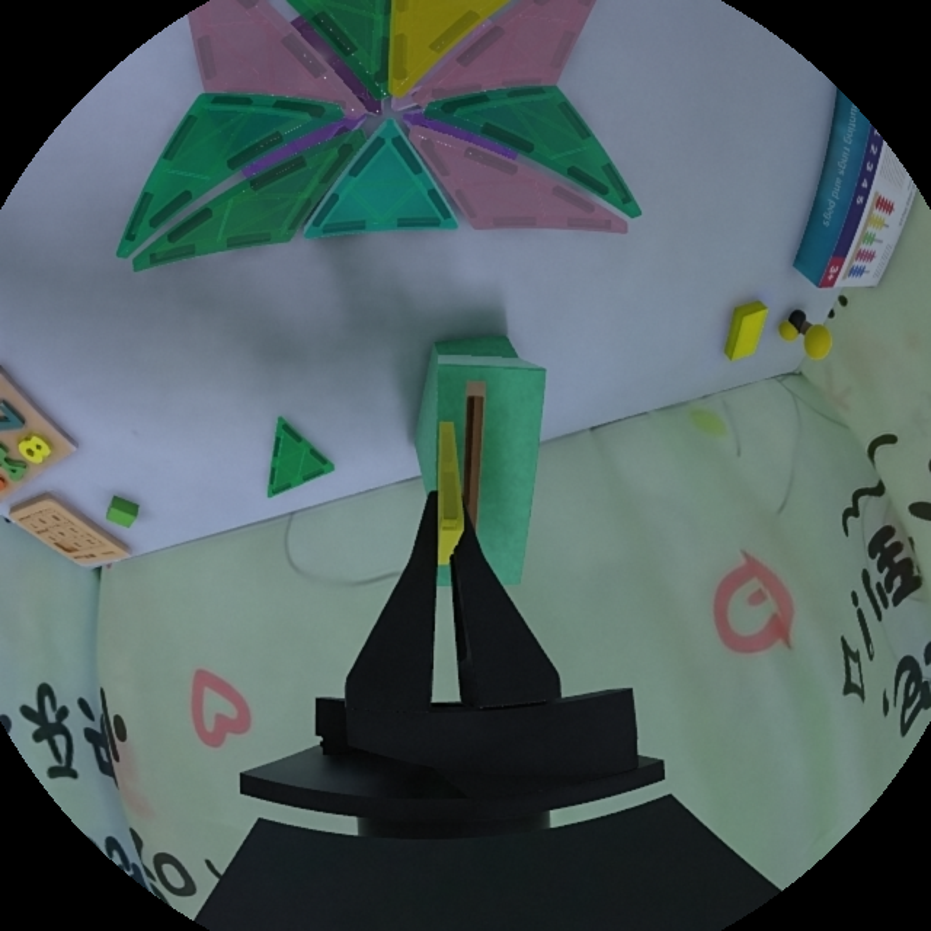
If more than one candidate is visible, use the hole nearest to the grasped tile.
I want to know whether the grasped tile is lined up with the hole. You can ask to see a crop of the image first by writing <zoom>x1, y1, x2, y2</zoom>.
<zoom>180, 270, 590, 680</zoom>
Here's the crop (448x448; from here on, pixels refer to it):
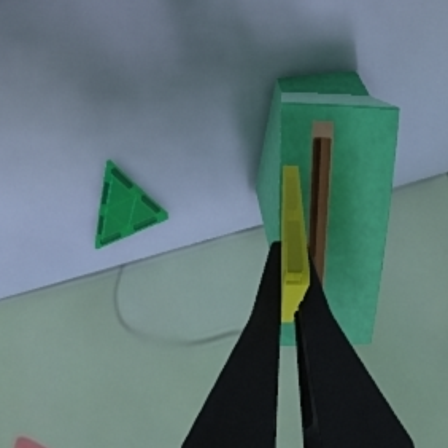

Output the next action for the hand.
Swing the grasped tile's tail end 3.5 deg toward the camera, pivoting on its leading end. Shift the grasped tile 14 mm right and 5 mm toward the camera. Then slide it straight in.

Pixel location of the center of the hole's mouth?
(318, 223)

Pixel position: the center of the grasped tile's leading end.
(288, 249)

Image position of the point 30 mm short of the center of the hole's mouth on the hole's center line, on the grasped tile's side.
(325, 255)

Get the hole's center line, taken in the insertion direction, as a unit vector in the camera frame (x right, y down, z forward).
[-0.07, -0.36, 0.93]

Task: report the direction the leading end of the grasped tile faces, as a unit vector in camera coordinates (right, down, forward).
[-0.06, -0.42, 0.90]

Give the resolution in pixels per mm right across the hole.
2.4

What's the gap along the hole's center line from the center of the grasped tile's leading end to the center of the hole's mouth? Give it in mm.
12 mm

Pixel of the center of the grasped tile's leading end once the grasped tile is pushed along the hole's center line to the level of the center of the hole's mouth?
(287, 237)

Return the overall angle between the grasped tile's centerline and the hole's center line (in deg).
3.6 deg
